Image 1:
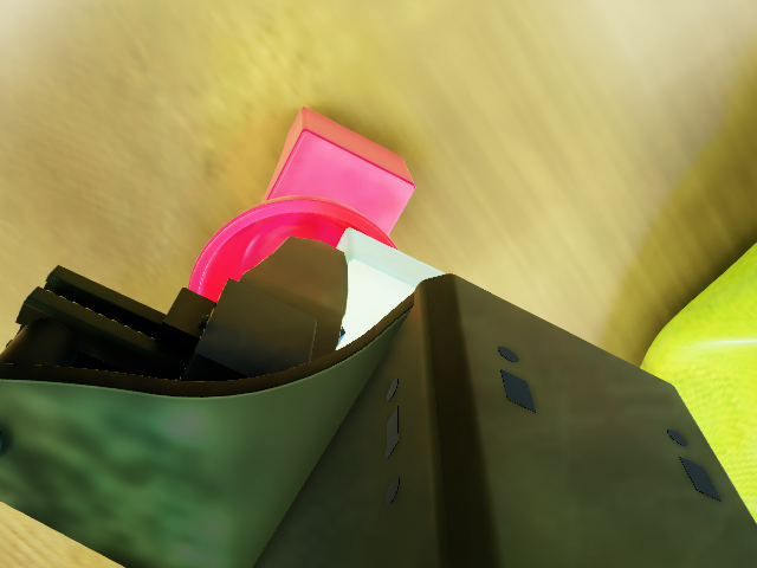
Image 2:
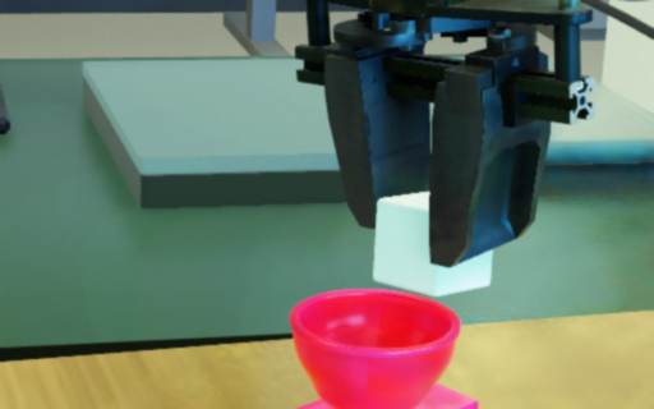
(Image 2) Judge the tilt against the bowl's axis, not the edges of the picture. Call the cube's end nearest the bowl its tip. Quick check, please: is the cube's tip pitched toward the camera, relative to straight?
Yes

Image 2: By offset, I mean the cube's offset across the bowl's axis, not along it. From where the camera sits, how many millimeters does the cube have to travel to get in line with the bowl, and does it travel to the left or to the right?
14.8 mm, to the left

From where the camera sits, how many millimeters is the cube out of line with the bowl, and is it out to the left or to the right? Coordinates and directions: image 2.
14.8 mm, to the right

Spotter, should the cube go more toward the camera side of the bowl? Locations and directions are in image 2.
Yes

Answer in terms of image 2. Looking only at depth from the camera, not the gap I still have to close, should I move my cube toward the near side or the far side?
Toward the near side.

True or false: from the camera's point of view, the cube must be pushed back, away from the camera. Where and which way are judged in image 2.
False
